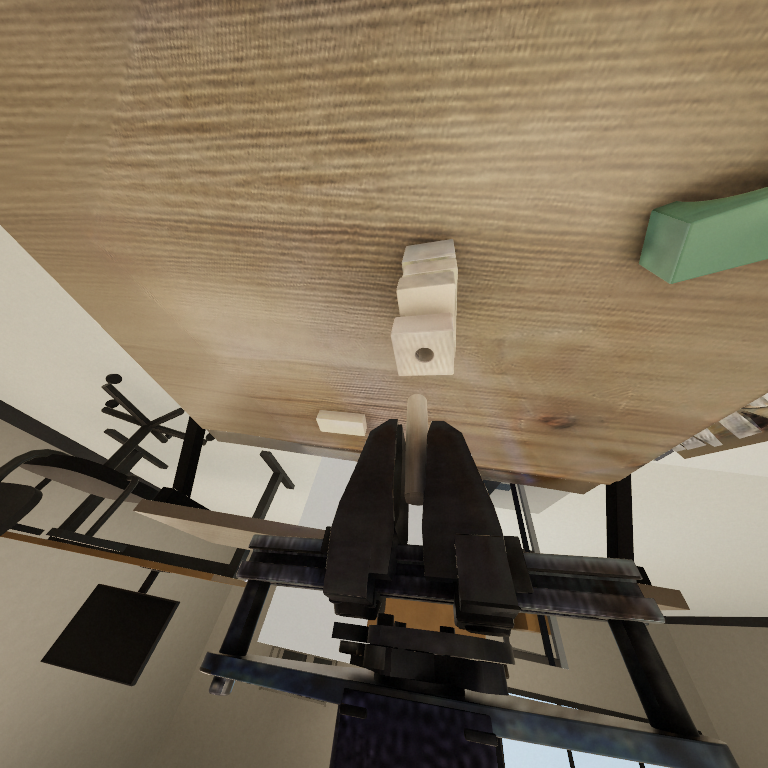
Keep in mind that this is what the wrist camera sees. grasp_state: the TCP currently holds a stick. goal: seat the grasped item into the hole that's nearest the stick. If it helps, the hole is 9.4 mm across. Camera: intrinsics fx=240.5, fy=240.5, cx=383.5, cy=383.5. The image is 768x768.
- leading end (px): (417, 400)
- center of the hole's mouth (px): (424, 355)
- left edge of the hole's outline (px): (415, 355)
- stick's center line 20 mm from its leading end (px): (417, 433)
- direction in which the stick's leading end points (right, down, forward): [0.11, -0.63, 0.77]
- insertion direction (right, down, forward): [0.15, -0.72, 0.68]
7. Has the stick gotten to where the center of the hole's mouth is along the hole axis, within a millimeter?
no
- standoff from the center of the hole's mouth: 24 mm
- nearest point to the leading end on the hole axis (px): (422, 388)
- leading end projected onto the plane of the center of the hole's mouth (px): (419, 367)
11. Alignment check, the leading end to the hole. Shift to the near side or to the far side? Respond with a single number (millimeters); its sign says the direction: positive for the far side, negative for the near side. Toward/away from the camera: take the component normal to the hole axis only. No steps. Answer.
-9
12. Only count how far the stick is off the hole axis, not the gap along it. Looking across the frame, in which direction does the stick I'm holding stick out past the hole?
To the left.
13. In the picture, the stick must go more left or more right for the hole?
More right
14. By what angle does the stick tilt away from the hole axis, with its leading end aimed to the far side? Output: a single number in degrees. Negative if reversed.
7
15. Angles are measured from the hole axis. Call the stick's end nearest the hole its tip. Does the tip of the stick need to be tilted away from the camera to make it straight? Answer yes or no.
no
